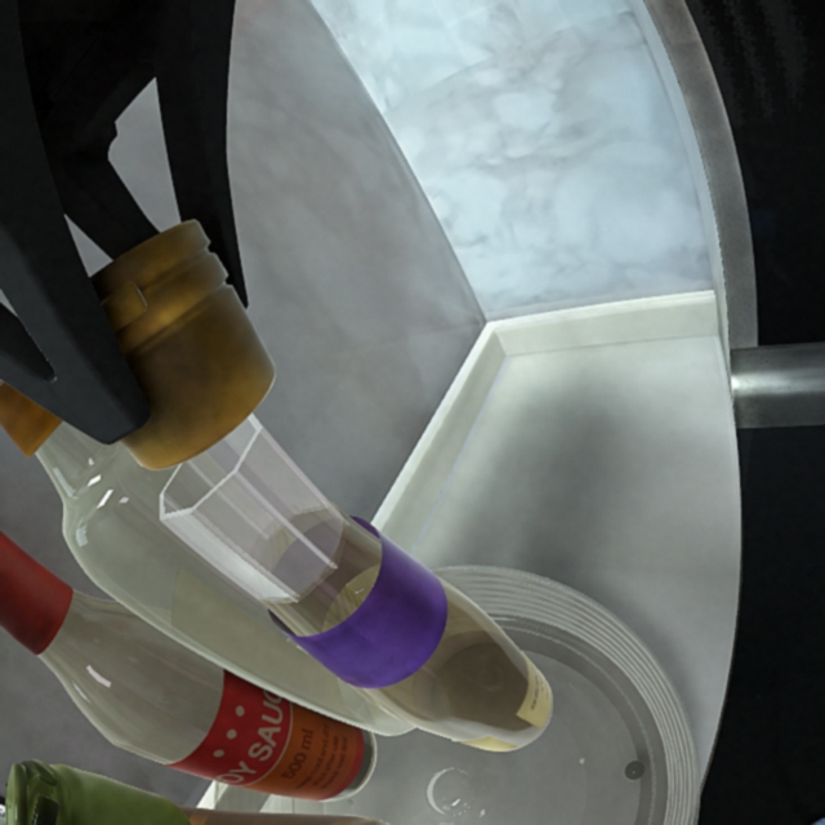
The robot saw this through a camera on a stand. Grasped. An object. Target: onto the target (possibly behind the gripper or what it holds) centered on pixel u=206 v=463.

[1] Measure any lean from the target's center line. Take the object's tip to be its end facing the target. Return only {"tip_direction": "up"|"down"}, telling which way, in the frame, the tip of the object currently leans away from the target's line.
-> {"tip_direction": "down"}
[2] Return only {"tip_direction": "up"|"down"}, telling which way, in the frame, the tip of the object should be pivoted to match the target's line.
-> {"tip_direction": "up"}
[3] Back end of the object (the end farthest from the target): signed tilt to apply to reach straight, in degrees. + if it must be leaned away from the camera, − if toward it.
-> 6°
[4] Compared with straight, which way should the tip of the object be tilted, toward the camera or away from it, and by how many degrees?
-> Toward the camera, 6°
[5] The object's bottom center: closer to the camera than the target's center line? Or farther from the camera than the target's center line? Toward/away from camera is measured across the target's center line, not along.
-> farther
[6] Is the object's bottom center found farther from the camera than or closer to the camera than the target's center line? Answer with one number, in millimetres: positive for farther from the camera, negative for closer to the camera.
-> 4
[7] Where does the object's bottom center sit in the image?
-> (204, 410)
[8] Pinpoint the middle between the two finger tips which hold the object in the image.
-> (183, 368)
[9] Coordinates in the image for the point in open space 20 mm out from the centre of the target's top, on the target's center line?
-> (137, 384)
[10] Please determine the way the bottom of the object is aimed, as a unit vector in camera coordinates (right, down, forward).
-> [0.32, 0.77, 0.56]
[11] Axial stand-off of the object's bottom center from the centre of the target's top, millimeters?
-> 7 mm
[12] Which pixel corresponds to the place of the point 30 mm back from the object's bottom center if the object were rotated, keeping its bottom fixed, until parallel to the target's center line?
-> (112, 290)
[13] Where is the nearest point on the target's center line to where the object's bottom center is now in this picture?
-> (183, 438)
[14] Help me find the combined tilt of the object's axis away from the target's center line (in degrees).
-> 8 deg
